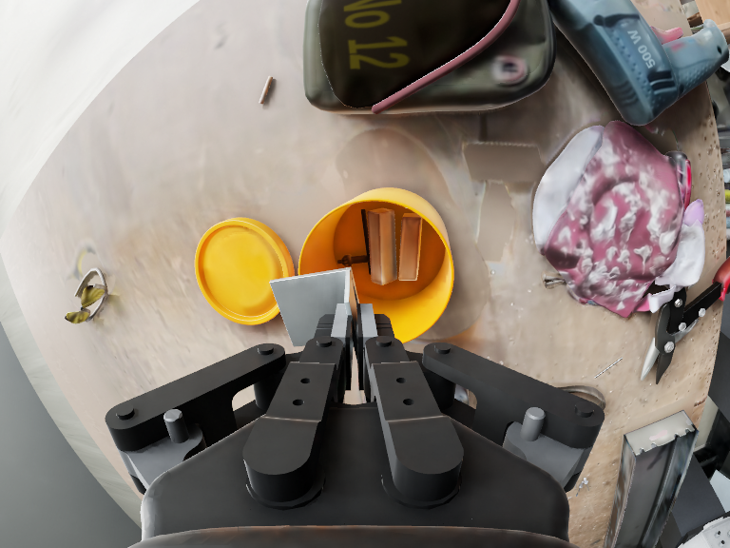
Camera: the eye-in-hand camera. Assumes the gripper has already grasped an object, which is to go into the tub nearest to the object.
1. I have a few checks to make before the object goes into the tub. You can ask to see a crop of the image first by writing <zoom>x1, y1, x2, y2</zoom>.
<zoom>200, 110, 550, 460</zoom>
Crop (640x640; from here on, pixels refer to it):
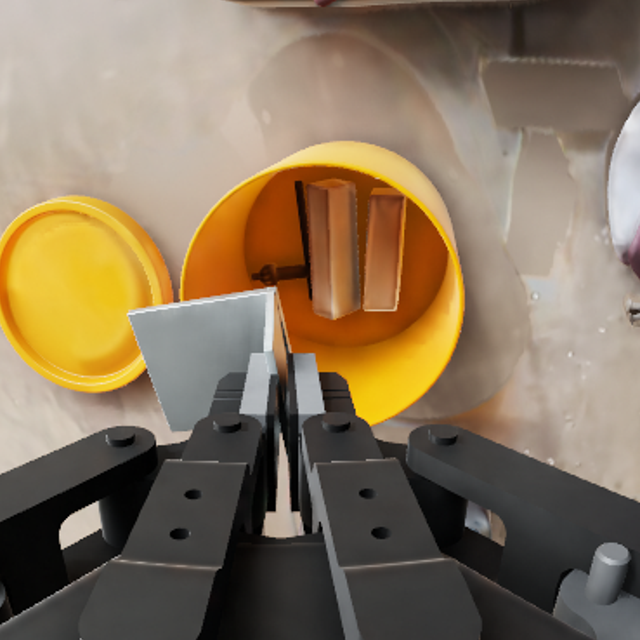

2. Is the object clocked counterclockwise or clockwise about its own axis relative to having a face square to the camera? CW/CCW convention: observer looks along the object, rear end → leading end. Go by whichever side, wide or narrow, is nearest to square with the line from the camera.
Counterclockwise

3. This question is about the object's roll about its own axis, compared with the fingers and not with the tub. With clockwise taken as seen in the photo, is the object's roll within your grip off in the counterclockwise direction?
Yes

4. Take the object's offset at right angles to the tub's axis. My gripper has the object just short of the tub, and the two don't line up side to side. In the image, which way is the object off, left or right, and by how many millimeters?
Left, 13 mm

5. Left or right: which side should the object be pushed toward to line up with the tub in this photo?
right

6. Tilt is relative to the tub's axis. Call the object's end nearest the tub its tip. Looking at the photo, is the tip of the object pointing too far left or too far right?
It's pointing too far left.

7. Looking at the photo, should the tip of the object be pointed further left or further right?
It should be pointed further right.

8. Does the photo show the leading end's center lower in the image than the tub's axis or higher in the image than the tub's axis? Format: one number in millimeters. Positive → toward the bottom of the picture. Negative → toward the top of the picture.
-12

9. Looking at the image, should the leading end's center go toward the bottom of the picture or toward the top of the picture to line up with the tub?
Down

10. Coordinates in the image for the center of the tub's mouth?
[318, 307]

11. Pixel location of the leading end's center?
[219, 363]

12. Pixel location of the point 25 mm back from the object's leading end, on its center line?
[208, 413]

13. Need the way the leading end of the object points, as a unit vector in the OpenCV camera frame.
[-0.01, -0.39, 0.92]

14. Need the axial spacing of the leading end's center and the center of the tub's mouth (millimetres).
80 mm

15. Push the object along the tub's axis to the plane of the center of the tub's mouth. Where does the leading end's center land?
[284, 276]

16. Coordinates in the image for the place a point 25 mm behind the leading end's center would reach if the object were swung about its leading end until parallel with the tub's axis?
[187, 407]
